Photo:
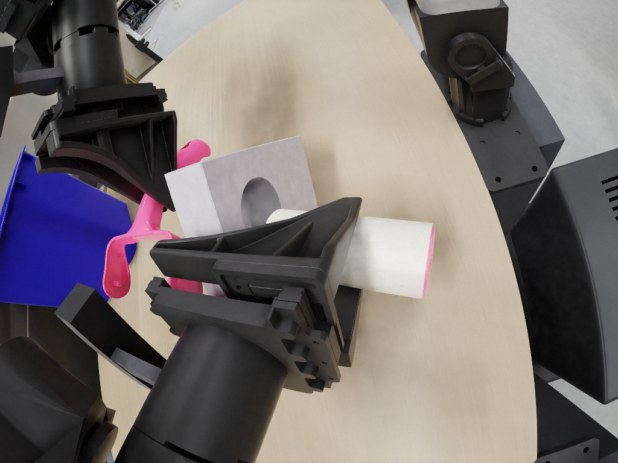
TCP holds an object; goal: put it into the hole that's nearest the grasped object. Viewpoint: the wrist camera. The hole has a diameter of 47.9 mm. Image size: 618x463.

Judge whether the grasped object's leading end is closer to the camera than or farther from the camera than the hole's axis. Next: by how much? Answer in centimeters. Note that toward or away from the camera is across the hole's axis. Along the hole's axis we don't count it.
Farther, 0.13 cm

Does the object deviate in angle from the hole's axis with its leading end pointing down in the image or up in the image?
Up

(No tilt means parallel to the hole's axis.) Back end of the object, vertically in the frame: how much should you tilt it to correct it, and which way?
10°, up

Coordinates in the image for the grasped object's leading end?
(277, 240)

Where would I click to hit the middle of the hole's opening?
(263, 211)

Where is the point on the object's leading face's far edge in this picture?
(293, 237)

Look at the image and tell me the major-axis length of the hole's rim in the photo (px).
69 px

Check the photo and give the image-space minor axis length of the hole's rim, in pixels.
40 px

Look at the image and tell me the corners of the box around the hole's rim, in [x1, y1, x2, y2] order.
[241, 176, 281, 245]

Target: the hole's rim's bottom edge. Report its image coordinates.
(266, 245)

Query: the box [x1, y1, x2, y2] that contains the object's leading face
[259, 208, 293, 271]

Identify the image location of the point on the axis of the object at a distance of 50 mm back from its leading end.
(347, 250)

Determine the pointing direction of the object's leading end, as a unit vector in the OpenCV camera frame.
[-0.89, -0.11, 0.44]

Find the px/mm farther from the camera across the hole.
0.8

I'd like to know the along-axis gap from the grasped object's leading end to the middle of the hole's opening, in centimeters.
0.86 cm

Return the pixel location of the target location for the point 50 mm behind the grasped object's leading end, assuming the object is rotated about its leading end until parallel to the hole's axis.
(347, 235)
